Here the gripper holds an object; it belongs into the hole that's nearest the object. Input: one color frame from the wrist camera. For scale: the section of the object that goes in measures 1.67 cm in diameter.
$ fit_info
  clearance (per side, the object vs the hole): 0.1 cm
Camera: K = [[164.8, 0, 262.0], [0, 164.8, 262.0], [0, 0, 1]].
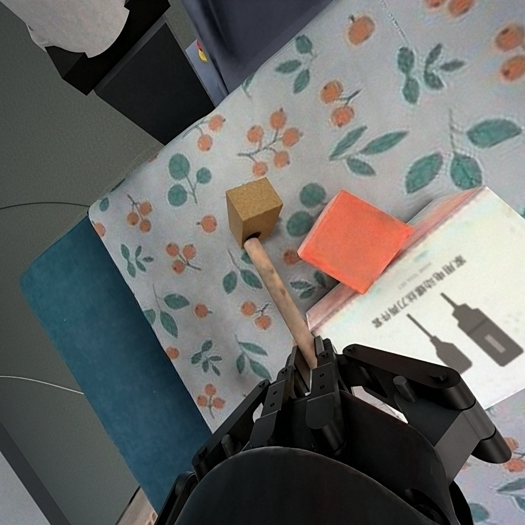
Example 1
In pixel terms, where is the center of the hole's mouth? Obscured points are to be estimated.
(253, 237)
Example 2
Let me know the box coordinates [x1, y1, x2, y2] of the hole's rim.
[245, 232, 260, 242]
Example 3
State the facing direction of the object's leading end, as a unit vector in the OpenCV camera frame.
[-0.48, -0.87, 0.15]
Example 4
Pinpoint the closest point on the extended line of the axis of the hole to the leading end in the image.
(254, 239)
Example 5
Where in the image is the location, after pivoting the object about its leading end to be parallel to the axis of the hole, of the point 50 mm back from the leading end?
(272, 281)
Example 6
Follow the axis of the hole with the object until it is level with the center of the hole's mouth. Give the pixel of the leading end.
(247, 237)
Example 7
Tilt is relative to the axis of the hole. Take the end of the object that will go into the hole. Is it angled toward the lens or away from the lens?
Toward the lens
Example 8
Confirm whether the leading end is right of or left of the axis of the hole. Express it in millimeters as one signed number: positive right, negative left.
-5
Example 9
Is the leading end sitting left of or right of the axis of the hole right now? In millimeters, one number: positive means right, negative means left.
-5
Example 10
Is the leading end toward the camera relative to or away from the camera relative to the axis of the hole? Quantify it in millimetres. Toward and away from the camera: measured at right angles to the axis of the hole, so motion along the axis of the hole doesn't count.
Can't tell exactly from this view: somewhere between 19 mm toward and 5 mm toward. A closer look or another angle would help.
